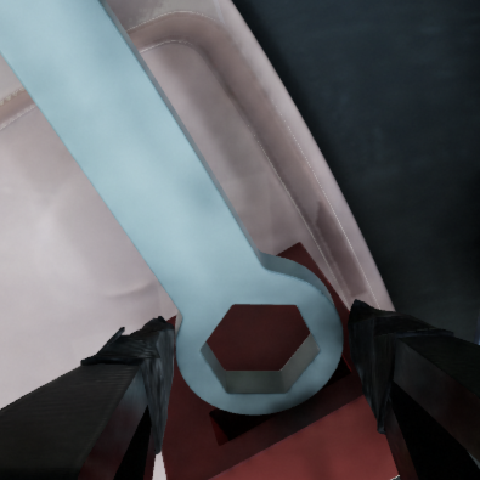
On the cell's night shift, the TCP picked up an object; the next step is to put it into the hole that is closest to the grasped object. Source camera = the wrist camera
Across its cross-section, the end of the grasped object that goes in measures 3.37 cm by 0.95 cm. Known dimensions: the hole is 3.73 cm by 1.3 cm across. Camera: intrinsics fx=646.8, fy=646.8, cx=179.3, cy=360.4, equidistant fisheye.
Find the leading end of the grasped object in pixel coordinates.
(292,394)
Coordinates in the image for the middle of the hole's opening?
(277,393)
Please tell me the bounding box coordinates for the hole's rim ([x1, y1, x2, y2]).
[208, 341, 352, 446]
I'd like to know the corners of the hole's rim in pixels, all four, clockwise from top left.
(208,412), (334,341), (352,372), (218,446)
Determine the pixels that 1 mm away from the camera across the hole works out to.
2.7
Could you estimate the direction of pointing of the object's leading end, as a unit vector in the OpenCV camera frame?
[0.51, 0.71, 0.49]
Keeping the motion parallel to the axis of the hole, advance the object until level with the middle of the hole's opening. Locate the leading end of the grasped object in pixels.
(294,396)
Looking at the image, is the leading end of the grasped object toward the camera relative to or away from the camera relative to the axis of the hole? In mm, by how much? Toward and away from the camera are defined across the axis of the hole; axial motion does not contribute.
4.1 mm toward
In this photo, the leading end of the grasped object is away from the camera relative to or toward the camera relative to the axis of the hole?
toward
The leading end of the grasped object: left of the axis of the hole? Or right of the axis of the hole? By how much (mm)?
2.9 mm right
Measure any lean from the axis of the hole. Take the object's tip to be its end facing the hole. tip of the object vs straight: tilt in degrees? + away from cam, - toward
-5.8°
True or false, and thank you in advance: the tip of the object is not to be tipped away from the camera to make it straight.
False
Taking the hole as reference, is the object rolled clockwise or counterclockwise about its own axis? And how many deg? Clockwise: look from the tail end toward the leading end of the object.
6.4° clockwise
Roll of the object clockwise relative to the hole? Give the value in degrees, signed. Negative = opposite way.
6.4
